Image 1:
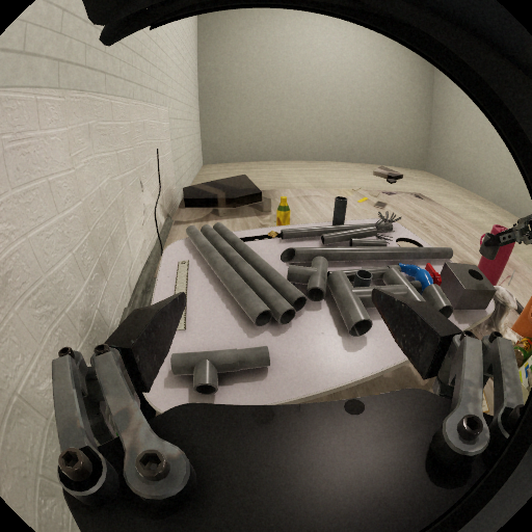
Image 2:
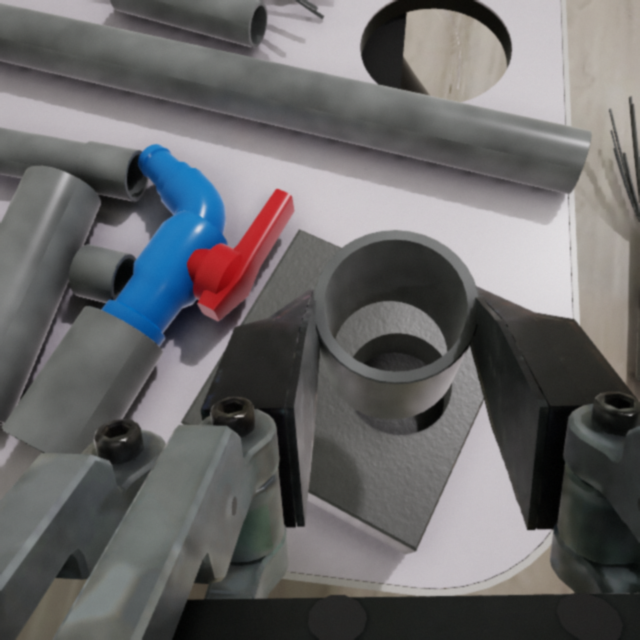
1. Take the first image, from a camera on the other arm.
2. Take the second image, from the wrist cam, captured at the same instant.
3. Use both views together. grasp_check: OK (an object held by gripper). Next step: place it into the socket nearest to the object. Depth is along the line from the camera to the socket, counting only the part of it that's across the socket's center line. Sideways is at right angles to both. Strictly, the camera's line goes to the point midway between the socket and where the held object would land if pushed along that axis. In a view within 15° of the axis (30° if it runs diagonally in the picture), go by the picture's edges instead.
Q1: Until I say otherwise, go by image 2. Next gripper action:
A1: Move the object 3.8 mm right and 6.6 mm away from the camera. Then push it straight in.
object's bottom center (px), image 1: [486, 254]
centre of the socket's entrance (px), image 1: [475, 274]
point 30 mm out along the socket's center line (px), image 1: [482, 260]
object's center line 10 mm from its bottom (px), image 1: [489, 249]
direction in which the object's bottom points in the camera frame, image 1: [0.02, 0.82, 0.57]
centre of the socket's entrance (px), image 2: [398, 382]
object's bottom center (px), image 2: [389, 353]
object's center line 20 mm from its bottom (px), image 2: [392, 325]
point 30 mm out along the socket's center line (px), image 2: [405, 351]
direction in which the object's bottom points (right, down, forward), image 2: [0.07, 0.35, 0.93]
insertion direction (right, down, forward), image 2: [0.06, 0.37, 0.93]
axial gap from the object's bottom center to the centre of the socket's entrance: 45.3 mm
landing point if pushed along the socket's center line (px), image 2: [382, 400]
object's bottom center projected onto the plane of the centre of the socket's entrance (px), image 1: [477, 277]
